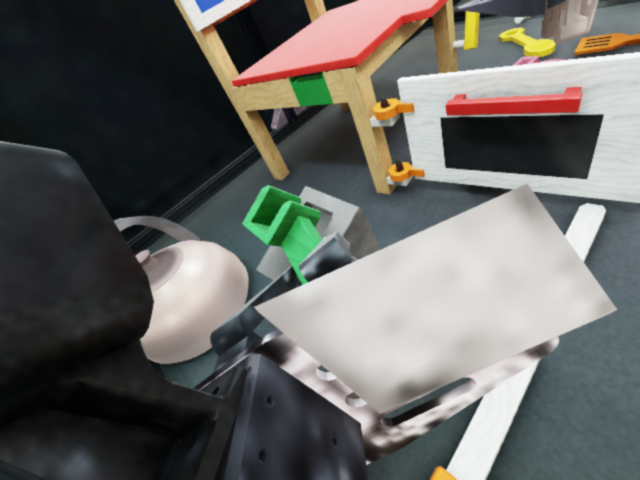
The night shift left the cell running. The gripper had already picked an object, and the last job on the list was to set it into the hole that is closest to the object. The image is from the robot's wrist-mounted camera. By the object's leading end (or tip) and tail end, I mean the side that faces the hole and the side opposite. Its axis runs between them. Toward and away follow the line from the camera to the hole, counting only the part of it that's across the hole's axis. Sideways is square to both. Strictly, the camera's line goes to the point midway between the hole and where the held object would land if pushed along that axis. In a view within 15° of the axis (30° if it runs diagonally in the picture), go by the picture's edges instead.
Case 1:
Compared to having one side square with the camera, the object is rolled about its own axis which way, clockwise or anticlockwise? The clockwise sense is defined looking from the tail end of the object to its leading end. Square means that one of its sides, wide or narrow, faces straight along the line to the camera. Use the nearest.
clockwise

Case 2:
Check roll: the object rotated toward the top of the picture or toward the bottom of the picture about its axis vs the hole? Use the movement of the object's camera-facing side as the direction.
down

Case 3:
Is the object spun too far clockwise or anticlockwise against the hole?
clockwise

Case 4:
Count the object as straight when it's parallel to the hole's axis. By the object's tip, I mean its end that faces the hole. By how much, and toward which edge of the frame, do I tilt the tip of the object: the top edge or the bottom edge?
13° toward the bottom edge

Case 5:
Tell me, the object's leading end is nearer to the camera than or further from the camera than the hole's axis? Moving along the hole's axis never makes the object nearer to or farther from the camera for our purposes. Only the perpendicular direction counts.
nearer

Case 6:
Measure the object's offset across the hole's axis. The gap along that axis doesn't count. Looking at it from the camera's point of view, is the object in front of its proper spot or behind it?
front

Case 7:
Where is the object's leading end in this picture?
(300, 222)

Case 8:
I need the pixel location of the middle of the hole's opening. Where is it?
(308, 226)

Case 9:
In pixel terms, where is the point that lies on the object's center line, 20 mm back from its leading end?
(284, 218)

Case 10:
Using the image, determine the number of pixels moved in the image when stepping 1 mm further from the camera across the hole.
1.1

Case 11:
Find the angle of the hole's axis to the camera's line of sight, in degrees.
33

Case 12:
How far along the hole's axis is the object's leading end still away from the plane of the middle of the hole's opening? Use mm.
15 mm

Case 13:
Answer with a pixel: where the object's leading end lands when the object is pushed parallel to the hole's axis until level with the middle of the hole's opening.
(309, 230)
